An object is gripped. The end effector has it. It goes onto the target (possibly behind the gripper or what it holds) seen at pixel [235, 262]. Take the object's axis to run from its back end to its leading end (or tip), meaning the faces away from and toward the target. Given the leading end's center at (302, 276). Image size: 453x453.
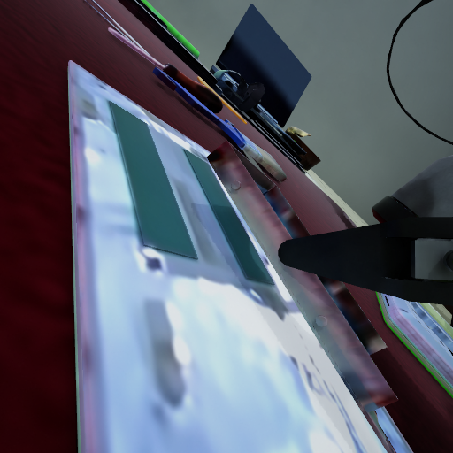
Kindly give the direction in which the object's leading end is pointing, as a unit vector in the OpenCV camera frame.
[-0.78, 0.56, 0.29]
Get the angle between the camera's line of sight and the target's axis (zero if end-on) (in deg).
64.9 degrees
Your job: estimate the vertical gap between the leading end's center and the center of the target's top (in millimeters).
10.8 mm
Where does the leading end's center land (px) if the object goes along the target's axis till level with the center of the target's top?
(283, 290)
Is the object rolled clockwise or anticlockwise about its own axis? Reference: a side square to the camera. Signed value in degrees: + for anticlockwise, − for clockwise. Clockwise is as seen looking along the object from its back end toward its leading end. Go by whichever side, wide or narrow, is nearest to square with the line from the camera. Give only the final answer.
-1.5
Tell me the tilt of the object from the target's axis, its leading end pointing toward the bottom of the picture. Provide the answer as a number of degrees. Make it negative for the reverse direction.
-6.7
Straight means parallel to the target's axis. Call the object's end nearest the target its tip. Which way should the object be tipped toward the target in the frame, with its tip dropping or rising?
dropping
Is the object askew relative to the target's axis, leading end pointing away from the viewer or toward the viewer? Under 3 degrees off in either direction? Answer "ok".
toward
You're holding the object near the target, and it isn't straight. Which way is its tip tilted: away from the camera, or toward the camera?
toward
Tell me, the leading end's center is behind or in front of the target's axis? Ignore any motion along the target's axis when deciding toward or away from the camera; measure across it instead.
behind
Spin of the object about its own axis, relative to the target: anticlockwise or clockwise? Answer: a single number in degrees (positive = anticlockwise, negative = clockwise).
19.9
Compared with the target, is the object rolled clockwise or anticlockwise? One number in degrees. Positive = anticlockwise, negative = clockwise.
19.9
